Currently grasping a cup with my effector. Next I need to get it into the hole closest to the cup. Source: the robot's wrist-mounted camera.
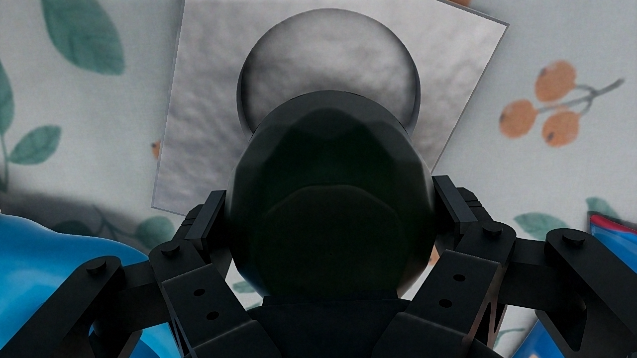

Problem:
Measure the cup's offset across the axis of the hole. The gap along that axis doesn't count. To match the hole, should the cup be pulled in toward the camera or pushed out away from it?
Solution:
Pulled in
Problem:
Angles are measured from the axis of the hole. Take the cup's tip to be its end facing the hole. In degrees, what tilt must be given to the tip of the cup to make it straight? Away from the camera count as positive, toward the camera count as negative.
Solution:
-11°
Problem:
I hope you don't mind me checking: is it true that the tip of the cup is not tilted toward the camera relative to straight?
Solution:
Yes
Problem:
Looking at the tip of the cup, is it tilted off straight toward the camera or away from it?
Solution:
Away
